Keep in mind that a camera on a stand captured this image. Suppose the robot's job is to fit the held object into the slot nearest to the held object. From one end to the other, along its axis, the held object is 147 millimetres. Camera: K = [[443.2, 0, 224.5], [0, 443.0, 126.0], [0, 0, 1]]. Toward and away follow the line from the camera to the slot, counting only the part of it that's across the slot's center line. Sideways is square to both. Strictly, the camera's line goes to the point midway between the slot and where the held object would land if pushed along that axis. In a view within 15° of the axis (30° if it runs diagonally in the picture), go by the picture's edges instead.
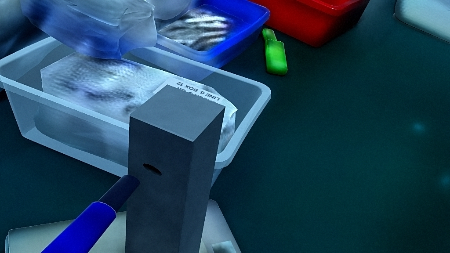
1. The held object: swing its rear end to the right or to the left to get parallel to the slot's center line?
left

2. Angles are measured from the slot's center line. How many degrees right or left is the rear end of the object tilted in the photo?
2° right.

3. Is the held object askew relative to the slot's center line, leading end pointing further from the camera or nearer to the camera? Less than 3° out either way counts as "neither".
further

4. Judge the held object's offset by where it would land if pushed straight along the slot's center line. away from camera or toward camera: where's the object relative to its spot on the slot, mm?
toward camera, 2 mm
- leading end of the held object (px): (134, 176)
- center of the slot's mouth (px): (152, 169)
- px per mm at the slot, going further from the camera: 1.7
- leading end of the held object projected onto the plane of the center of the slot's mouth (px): (149, 161)
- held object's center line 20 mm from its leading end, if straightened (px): (101, 210)
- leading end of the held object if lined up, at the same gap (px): (137, 184)
